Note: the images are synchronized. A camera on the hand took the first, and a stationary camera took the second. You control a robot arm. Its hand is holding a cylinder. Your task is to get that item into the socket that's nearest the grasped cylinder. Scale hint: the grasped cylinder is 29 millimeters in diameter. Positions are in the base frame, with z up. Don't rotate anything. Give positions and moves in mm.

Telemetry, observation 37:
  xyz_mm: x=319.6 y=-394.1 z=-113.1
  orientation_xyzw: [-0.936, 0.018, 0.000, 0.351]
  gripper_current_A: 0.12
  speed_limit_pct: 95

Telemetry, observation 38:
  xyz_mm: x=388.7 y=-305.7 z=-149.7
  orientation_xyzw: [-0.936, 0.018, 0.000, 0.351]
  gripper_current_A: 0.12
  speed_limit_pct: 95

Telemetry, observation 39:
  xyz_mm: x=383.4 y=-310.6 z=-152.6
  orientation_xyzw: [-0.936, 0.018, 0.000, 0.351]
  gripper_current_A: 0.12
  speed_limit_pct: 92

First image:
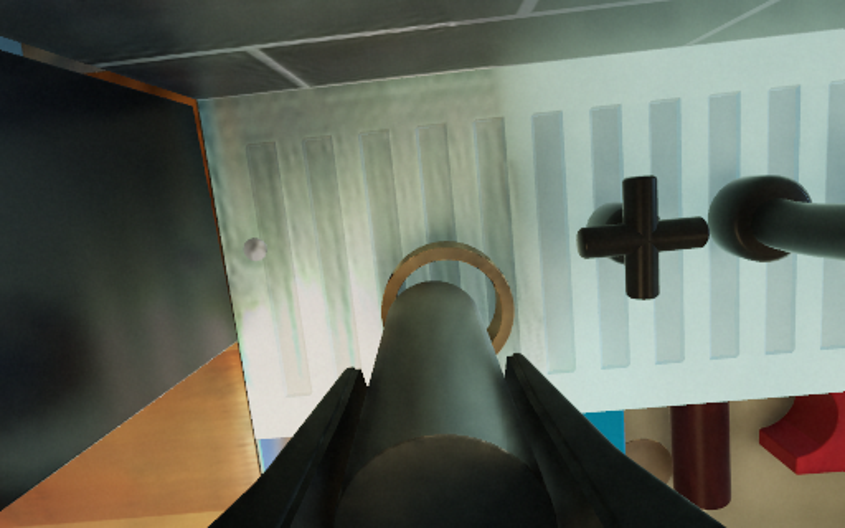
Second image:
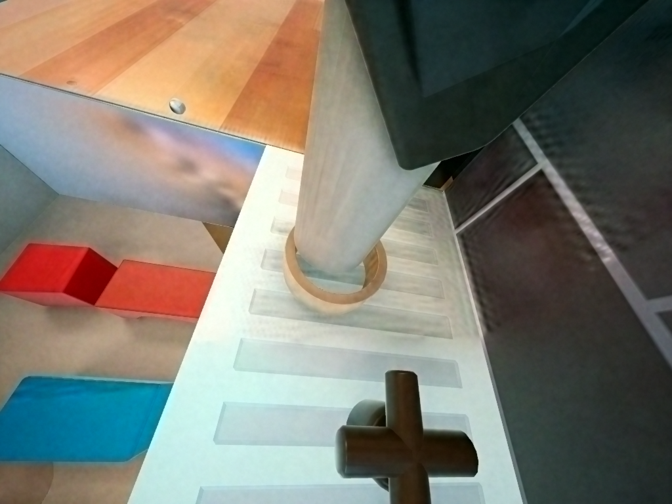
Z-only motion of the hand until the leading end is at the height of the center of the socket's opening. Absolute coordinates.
x=383.4 y=-310.6 z=-154.5

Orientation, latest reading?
[-0.936, 0.018, 0.000, 0.351]

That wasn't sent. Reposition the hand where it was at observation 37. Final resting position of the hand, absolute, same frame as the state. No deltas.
x=319.6 y=-394.1 z=-113.1
